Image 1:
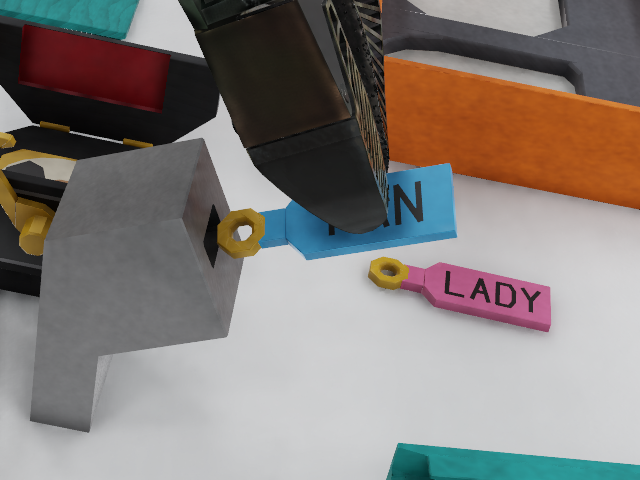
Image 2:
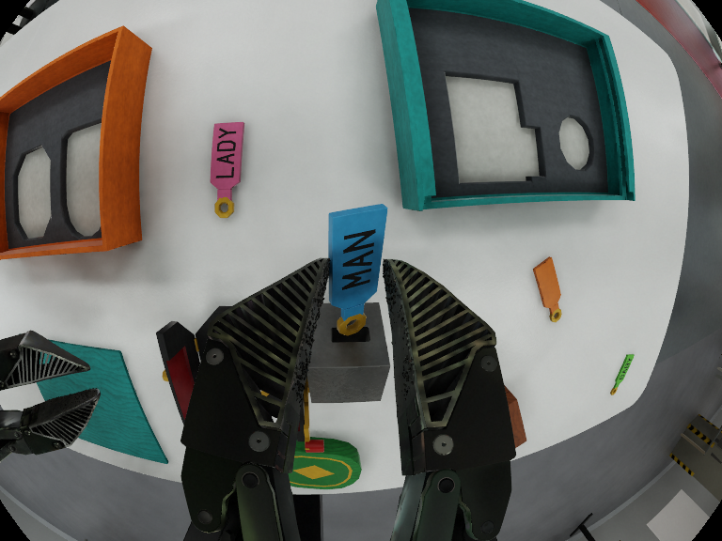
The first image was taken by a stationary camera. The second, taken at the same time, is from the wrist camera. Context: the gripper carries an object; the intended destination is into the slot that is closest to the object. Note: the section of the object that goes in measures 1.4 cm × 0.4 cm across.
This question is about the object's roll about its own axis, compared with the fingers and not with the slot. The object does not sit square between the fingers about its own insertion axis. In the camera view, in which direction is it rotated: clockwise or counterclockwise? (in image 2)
Counterclockwise
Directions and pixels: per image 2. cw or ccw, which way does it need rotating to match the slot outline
cw
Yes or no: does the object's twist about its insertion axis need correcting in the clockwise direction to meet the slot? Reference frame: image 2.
Yes
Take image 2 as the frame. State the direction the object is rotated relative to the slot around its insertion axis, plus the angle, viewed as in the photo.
counterclockwise, 22°
